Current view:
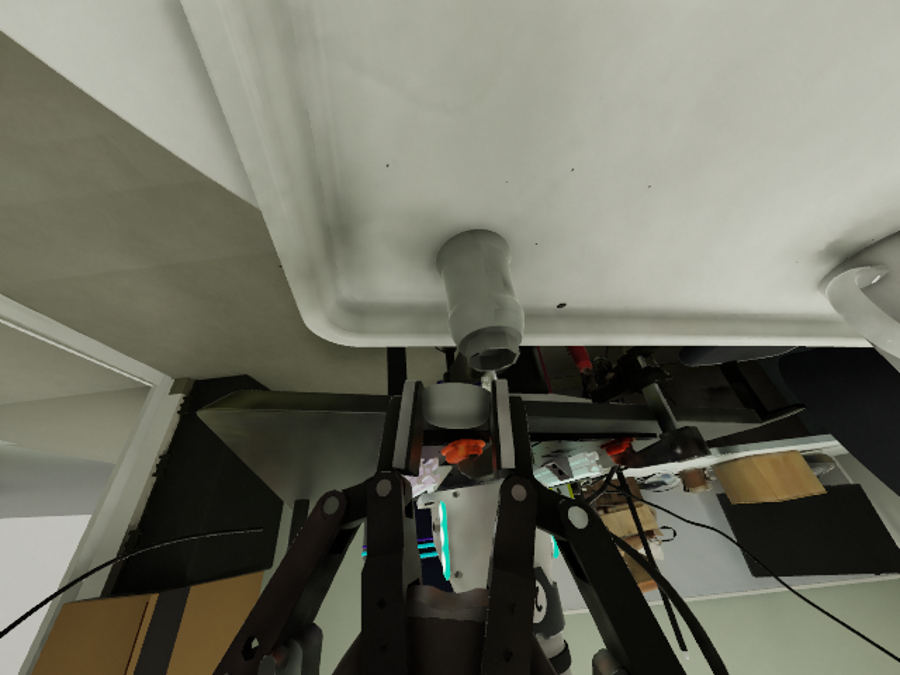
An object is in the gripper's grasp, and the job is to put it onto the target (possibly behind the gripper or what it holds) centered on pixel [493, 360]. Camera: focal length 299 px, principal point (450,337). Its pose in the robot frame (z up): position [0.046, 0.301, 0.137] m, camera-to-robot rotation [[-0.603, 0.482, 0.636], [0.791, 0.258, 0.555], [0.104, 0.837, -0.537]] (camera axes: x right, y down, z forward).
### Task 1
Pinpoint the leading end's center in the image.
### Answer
(456,395)

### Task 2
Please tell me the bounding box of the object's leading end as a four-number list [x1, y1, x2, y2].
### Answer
[421, 382, 490, 404]

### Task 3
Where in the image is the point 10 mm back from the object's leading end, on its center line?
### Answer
(455,417)

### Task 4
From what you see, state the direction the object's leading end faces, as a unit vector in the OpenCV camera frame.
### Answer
[0.03, -0.87, 0.48]

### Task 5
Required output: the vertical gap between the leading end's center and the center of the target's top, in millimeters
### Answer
14 mm

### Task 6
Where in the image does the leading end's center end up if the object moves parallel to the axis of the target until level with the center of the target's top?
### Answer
(452,366)

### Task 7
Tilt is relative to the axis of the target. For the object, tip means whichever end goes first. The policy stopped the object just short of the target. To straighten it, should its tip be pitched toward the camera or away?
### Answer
Its tip should be pitched away from the camera.

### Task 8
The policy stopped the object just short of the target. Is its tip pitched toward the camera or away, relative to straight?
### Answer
Its tip is pitched toward the camera.

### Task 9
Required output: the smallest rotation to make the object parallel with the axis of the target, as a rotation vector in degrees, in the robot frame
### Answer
[-4, -8, 0]

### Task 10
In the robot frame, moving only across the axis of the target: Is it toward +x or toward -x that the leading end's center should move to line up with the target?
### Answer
-x

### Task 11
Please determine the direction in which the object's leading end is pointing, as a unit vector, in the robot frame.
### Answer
[-0.13, 0.07, -0.99]

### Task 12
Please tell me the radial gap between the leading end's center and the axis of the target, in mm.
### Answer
20 mm
